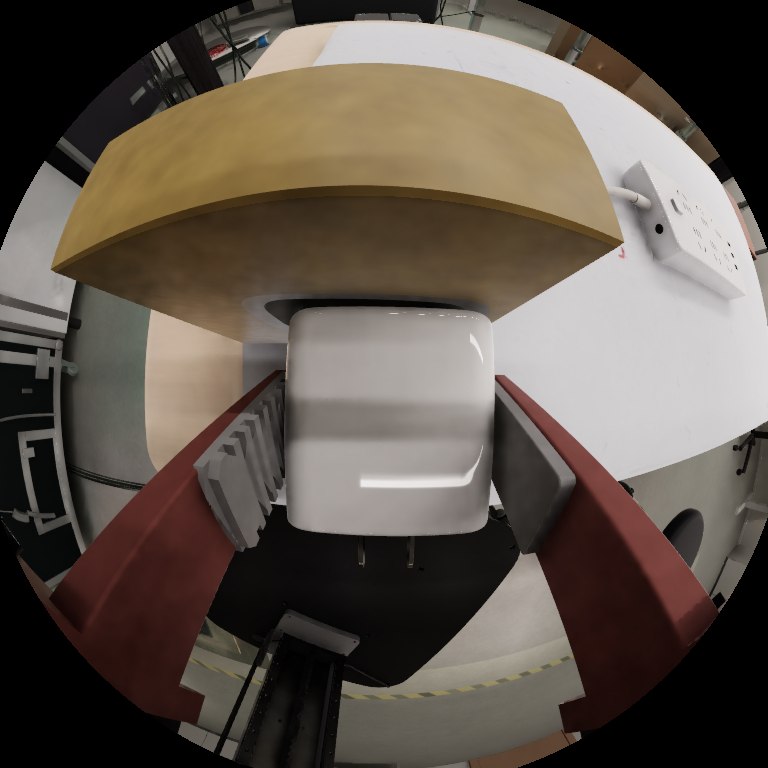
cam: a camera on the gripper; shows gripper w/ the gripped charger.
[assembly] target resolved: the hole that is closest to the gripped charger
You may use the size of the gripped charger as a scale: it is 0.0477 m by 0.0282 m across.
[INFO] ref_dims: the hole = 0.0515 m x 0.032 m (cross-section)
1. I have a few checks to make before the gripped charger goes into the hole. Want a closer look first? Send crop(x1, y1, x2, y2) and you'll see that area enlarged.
crop(160, 170, 630, 640)
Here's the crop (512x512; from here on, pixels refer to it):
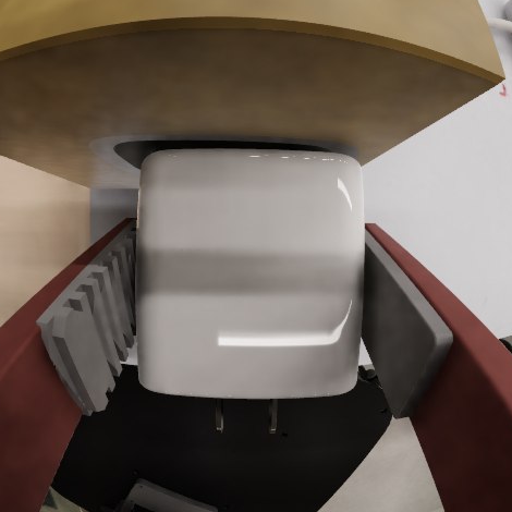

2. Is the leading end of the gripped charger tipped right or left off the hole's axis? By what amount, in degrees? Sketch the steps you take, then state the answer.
Leading end at (251, 165)
50 mm back along its center line: (247, 379)
If it were straight, that would be at (244, 375)
The difference has a component of 2.7 px right
At about 4.21 px/mm, that's 2.7 / 4.21 = 0.6 mm
Its back end leans asin(0.6 / 50) = 1° that way, so its leading end points left
Final answer: 1 deg left

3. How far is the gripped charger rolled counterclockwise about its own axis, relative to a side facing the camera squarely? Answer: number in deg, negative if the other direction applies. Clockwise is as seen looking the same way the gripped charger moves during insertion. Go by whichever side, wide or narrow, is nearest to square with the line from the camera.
-1

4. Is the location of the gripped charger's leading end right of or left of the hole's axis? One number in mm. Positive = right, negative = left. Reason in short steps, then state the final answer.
Leading end at (251, 165), hole at (223, 160)
Gap along the axis ≈ 2.4 mm
Pushed straight in, it lands at (251, 155)
Its miss has a component of 28.0 px right
Scale that way ≈ 4.14 px/mm
Offset = 28.0 / 4.14 = 6.8 mm
Final answer: 6.8

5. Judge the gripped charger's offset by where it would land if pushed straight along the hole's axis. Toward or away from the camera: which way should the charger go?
Away from the camera

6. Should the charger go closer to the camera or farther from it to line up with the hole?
Farther

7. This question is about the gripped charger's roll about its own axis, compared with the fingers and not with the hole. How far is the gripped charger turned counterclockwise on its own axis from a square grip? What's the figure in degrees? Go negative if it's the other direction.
-1

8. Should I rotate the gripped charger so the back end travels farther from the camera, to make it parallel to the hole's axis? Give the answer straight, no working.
Yes

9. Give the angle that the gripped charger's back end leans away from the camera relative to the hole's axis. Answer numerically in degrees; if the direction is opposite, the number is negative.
-3

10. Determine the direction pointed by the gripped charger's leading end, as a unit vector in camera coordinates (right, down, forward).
[0.02, -1.00, 0.07]

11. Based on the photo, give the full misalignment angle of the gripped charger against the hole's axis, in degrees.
3
